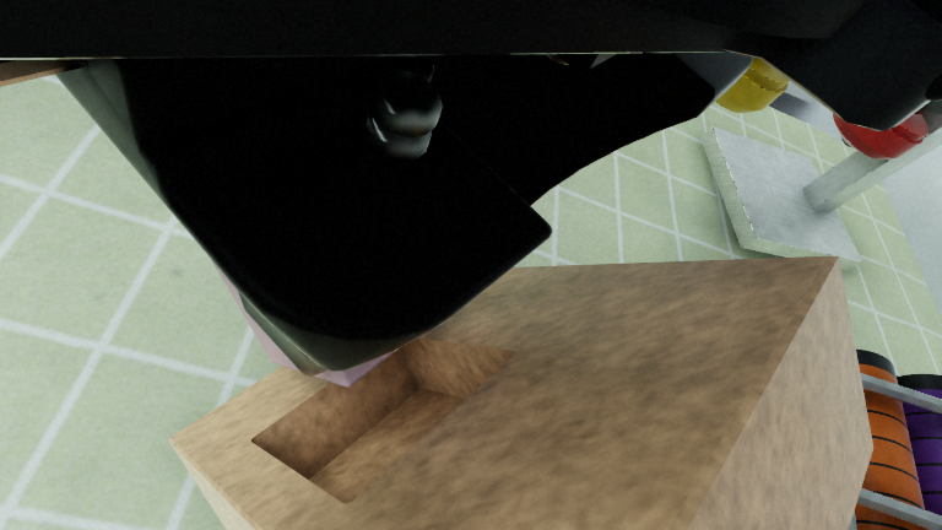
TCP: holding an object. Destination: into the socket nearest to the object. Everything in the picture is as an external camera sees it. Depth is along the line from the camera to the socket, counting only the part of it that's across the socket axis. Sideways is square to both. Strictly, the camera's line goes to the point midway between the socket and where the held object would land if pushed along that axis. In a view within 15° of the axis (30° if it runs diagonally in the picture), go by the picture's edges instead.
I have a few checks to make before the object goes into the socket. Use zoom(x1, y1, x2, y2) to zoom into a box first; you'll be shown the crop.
zoom(90, 0, 620, 530)
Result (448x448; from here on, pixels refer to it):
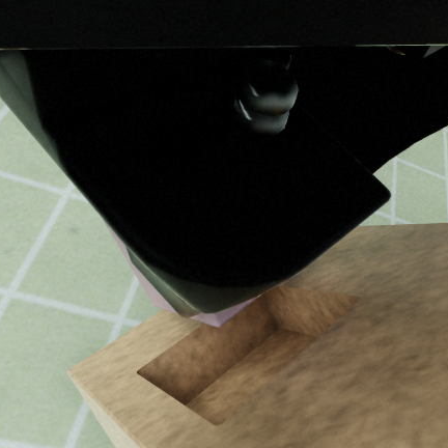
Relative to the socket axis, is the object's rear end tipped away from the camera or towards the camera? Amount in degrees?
3° towards
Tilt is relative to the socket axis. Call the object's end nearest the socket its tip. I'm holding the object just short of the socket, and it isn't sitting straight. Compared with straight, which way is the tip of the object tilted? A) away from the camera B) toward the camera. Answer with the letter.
A
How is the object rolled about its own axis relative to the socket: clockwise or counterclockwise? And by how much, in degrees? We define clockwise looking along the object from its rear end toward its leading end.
1° counterclockwise
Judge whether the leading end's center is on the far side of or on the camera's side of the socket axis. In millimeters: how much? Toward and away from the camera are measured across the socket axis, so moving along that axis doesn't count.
24.2 mm to the far side
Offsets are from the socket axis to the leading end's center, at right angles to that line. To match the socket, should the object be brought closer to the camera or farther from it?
Closer
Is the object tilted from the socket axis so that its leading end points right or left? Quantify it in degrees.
1° right
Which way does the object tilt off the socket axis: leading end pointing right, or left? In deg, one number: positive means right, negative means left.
1
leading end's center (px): (234, 279)
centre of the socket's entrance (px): (244, 336)
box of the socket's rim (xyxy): [135, 283, 362, 427]
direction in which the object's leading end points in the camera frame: [0.35, 0.88, 0.33]
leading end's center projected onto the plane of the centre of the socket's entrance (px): (241, 295)
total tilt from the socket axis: 3°
